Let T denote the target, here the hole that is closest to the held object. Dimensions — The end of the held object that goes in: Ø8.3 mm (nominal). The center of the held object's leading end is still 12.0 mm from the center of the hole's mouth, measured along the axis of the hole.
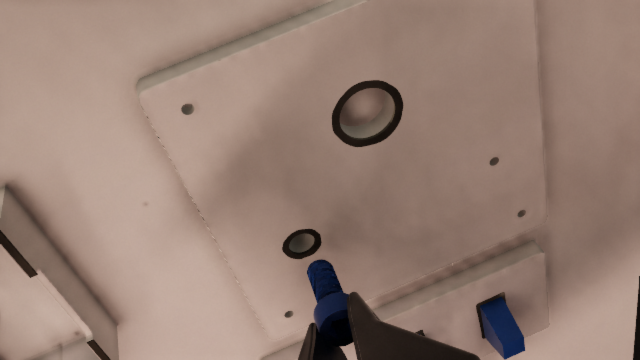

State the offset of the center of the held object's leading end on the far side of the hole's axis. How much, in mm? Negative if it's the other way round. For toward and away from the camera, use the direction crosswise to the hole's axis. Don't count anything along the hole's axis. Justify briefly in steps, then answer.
Leading end at (320, 270), hole at (302, 244)
Gap along the axis ≈ 12.0 mm
Pushed straight in, it lands at (309, 245)
Its miss has a component of 4.1 px away from the camera
Scale that way ≈ 2.22 px/mm
Offset = 4.1 / 2.22 = 1.8 mm
So: 1.8

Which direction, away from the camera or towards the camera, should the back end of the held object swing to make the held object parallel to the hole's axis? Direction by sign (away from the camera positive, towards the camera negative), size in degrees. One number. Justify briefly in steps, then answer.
If it were straight, the held object would be seen about 47° from end-on
It's seen about 37° from end-on
Its back end leans 47 - 37 = 10° towards the camera, so its leading end points away from the camera
So: 10

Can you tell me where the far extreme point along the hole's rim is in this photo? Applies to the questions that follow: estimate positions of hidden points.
(306, 253)

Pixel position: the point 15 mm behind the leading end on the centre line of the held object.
(331, 299)

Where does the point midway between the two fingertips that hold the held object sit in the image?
(347, 322)

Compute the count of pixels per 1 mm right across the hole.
3.1

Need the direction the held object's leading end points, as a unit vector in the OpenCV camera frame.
[-0.22, -0.44, 0.87]

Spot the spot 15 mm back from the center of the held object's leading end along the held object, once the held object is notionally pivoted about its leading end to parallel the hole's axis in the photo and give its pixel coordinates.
(334, 304)

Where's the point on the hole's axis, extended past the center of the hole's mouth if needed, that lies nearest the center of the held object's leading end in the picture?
(312, 269)
